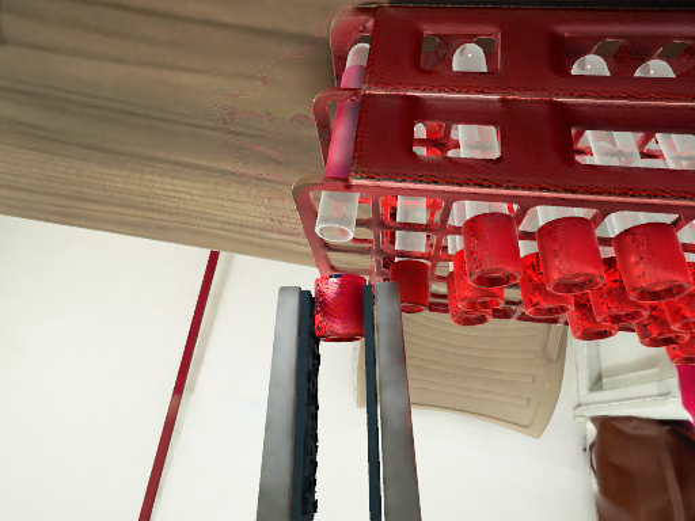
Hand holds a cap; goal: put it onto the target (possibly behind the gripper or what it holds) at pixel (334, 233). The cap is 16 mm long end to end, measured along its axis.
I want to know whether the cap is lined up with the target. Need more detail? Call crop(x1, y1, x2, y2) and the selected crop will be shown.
crop(240, 170, 440, 370)
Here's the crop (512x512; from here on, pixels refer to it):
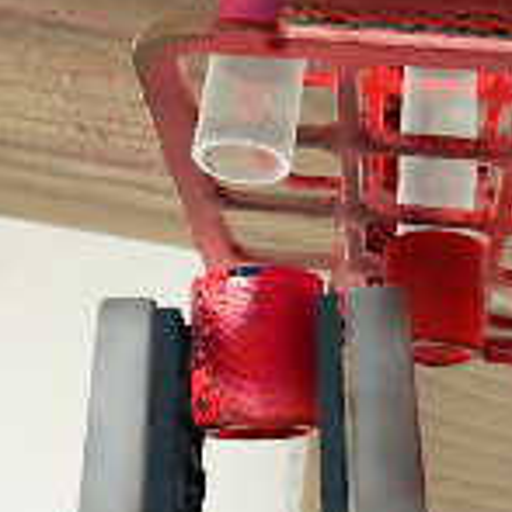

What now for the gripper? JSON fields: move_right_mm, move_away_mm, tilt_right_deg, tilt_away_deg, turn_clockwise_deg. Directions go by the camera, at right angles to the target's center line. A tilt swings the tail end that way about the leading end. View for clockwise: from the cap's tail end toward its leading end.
{"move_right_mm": -3.7, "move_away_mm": -0.1, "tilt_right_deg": -10, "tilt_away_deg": -6, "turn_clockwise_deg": 0}

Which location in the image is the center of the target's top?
[241, 163]

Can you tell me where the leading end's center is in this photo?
[256, 281]

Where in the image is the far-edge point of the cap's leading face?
[252, 297]

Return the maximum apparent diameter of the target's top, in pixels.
101 px

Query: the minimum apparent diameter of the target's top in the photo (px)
45 px

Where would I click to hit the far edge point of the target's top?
[238, 184]

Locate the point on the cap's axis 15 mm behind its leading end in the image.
[260, 420]

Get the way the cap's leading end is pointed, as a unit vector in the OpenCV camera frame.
[-0.03, -0.96, 0.29]

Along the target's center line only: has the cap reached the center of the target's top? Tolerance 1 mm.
No

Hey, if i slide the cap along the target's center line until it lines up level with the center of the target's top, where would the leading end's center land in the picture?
[274, 168]
